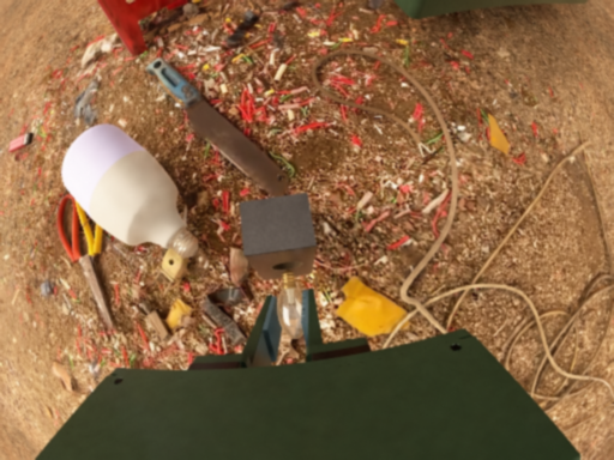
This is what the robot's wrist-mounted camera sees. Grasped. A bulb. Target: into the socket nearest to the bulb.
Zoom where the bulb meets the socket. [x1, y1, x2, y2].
[220, 240, 350, 370]
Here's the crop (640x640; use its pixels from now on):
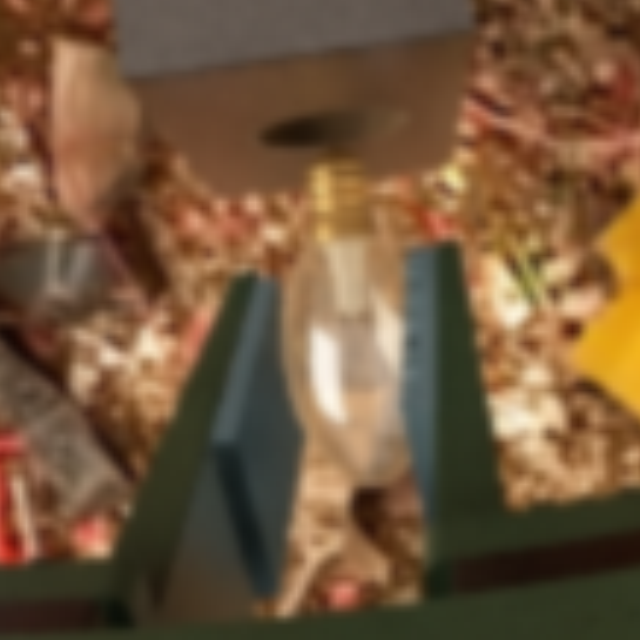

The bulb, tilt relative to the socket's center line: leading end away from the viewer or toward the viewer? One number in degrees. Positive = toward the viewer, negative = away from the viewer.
-1

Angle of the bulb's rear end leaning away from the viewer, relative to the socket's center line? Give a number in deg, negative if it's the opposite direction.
-1

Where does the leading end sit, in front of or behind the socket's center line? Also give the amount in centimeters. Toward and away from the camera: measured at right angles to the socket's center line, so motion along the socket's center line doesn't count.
Hard to tell from this view: probably between 2.1 cm in front and 0.5 cm in front. A closer look or another angle would help.

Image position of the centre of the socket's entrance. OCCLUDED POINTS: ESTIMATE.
[329, 129]

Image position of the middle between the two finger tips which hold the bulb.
[361, 334]

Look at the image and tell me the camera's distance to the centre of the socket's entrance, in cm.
20.7 cm

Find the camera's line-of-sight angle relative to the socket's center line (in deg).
77

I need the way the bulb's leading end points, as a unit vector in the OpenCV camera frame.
[-0.13, -0.93, 0.35]

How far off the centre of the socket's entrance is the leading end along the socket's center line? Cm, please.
0.5 cm

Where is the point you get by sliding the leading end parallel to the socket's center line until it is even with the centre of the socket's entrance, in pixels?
[327, 117]
